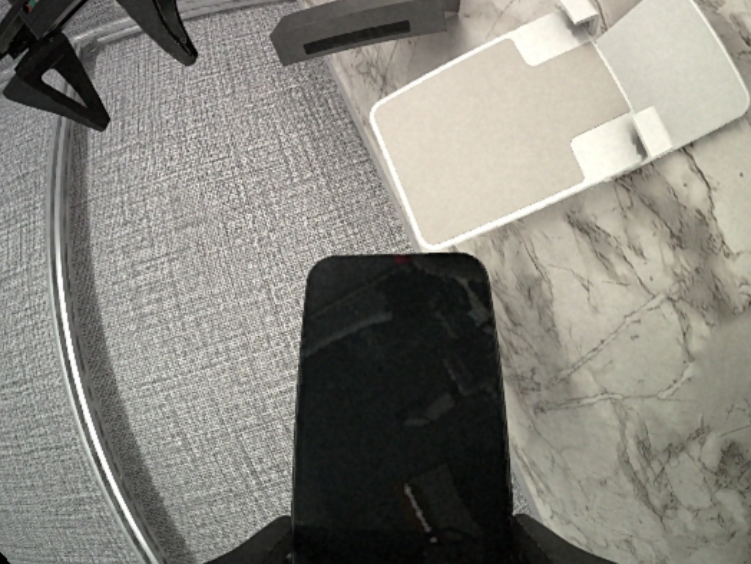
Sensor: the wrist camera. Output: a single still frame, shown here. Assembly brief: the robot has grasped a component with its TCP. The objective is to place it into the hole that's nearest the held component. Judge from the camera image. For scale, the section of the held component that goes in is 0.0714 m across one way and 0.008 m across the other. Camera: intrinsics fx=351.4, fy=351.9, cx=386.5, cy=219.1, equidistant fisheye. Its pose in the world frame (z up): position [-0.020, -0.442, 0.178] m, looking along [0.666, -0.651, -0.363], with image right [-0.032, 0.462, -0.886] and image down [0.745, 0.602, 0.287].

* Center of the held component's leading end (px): [396, 257]
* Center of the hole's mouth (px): [355, 36]
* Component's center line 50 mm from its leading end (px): [400, 381]
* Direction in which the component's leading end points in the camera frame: [-0.01, -0.81, 0.58]
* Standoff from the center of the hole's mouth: 145.5 mm
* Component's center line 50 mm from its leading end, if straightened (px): [397, 380]
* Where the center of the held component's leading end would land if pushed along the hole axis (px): [394, 71]
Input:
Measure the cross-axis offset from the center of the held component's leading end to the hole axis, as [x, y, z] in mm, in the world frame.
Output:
[-26.0, -7.4, 25.8]
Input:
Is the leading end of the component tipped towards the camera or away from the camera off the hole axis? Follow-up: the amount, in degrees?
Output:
Towards, 0.9 degrees
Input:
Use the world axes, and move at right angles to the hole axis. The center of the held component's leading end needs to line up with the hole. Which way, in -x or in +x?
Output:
-x
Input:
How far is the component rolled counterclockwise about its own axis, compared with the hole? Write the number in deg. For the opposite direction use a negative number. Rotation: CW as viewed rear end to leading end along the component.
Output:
-11.0
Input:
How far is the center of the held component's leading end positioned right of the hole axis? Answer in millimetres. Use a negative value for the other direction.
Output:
27.6
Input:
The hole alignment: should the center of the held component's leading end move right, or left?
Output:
Left
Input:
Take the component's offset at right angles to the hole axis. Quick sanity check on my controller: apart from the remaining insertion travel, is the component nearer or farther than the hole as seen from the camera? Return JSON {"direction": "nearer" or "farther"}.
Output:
{"direction": "farther"}
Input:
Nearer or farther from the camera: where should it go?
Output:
nearer
